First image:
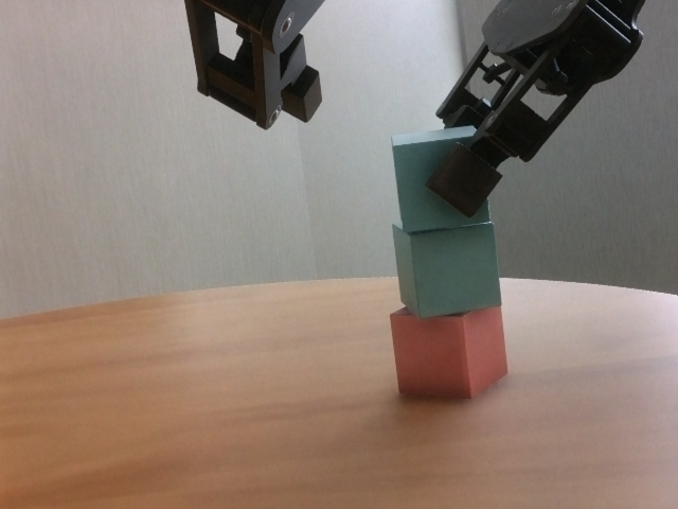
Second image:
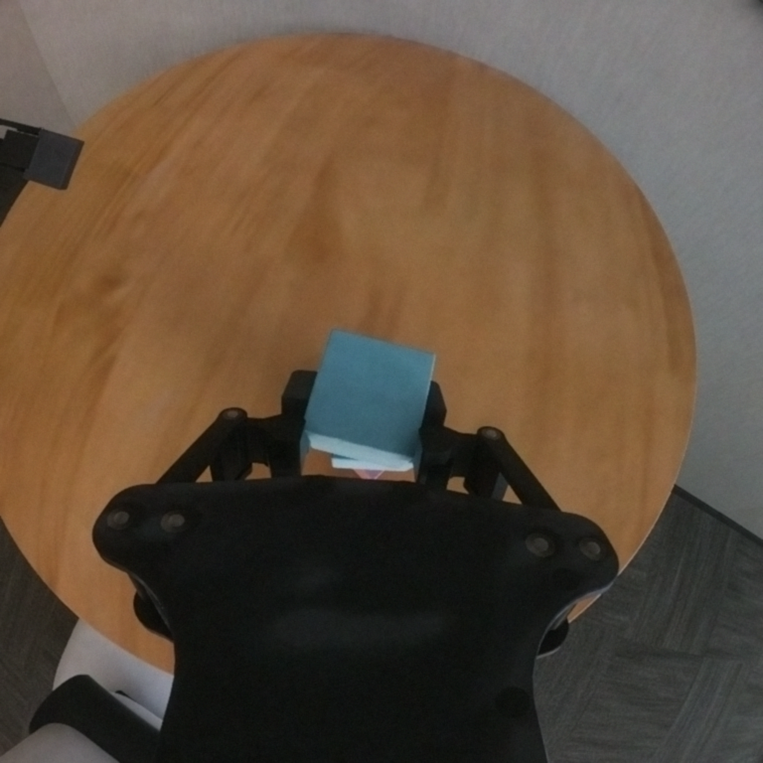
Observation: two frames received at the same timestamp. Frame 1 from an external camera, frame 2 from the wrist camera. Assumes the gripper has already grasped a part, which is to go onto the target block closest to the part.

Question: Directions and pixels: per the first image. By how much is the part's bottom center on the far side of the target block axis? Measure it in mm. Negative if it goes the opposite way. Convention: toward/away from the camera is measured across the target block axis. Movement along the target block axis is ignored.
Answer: -4.2
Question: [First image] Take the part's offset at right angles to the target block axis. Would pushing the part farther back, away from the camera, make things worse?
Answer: No
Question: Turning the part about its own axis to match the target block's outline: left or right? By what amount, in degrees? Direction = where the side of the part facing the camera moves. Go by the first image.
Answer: right, 11°
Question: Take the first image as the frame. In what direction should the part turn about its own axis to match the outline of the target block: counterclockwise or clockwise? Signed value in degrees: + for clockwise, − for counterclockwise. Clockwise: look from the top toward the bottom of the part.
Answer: -11
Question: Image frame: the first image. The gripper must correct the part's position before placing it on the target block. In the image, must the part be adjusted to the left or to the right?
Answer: To the left
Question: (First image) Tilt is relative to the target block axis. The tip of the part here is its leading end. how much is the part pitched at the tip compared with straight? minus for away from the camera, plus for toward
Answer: -2°
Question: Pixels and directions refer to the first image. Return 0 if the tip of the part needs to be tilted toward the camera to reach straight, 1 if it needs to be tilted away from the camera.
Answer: 0
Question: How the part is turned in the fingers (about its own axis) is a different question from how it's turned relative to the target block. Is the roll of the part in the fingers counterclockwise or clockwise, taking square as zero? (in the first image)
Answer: clockwise
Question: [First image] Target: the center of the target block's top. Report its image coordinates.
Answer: (441, 222)
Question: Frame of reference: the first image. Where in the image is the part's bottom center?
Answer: (443, 219)
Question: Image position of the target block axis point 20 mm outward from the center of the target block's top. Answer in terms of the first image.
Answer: (434, 167)
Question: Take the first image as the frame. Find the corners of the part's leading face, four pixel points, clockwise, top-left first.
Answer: (400, 216), (481, 206), (490, 222), (403, 233)
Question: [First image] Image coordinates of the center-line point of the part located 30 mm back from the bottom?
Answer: (434, 135)
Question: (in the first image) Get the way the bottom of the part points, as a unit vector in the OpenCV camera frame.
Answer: [0.13, 0.97, 0.21]
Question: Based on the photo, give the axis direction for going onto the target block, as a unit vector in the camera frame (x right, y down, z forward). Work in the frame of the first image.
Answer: [0.13, 0.98, 0.18]
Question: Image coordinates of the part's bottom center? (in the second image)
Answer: (366, 416)
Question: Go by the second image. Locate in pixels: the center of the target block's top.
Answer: (378, 417)
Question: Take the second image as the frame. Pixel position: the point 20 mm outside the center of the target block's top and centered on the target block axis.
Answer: (385, 403)
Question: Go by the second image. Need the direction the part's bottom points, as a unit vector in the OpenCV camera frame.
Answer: [-0.08, 0.31, 0.95]
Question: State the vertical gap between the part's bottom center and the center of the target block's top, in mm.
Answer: 1.7 mm
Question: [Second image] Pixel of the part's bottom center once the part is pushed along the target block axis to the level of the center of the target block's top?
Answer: (365, 417)
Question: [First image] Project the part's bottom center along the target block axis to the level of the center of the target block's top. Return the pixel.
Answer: (444, 224)
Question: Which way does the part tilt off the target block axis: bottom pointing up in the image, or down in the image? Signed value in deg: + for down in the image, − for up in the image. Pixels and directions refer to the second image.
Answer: 0
